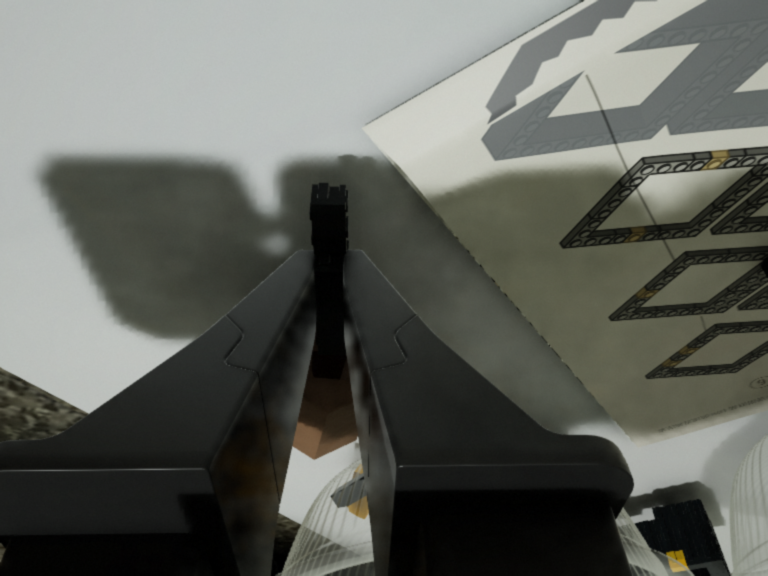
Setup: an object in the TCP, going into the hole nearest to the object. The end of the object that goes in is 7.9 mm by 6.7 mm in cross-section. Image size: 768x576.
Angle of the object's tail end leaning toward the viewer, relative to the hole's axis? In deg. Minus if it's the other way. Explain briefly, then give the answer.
Leading end at (333, 344)
30 mm back along its center line: (329, 254)
If it were straight, that would be at (354, 263)
The difference has a component of 4.6 px away from the viewer
At about 3.45 px/mm, that's 4.6 / 3.45 = 1.3 mm
Its tail end leans asin(1.3 / 30) = 2° that way, so its leading end points toward the viewer
=> -2

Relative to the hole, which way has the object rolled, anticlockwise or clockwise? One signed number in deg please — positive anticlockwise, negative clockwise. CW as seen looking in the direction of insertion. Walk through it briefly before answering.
Across its leading end, its midline runs from (318, 344) to (347, 344)
Matched to the hole, that would run from (318, 345) to (347, 344)
So it's rolled about 1° clockwise
=> -1

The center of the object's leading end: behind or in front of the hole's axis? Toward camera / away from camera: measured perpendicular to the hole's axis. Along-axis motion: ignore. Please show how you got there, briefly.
Leading end at (333, 344), hole at (329, 365)
Gap along the axis ≈ 6.5 mm
Pushed straight in, it lands at (329, 359)
Its miss has a component of 5.5 px away from the viewer
Scale that way ≈ 3.31 px/mm
Offset = 5.5 / 3.31 = 1.7 mm
=> behind

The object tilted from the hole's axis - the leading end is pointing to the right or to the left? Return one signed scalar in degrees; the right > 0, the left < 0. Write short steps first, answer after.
Leading end at (333, 344)
30 mm back along its center line: (329, 254)
If it were straight, that would be at (354, 263)
The difference has a component of 27.1 px to the left
At about 4.76 px/mm, that's 27.1 / 4.76 = 5.7 mm
Its tail end leans asin(5.7 / 30) = 11° that way, so its leading end points to the right
=> +11
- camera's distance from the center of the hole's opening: 15.9 cm
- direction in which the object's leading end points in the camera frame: [-0.03, 0.70, 0.71]
